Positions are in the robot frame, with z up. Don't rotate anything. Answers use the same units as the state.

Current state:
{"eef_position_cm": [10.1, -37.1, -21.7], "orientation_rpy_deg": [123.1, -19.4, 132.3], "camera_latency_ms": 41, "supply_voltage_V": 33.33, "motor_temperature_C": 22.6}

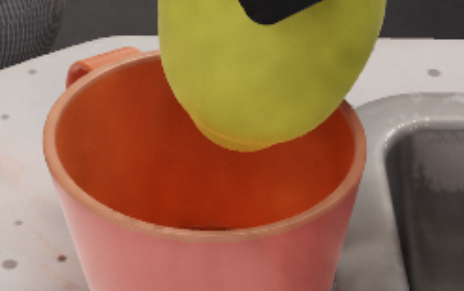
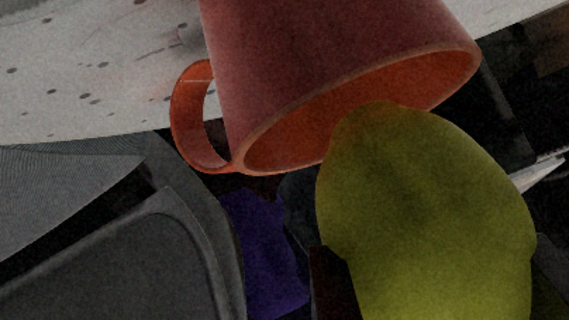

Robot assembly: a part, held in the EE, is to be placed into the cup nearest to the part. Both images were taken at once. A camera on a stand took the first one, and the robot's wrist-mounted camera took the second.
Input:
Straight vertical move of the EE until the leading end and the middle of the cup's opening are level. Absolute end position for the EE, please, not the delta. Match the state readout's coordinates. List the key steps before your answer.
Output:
Now at [10.1, -37.1, -21.7]
Move by [0.0, 0.0, -0.1]
x: 10.1 + 0.0 = 10.1
y: -37.1 + 0.0 = -37.1
z: -21.7 - 0.1 = -21.8
Answer: [10.1, -37.1, -21.8]
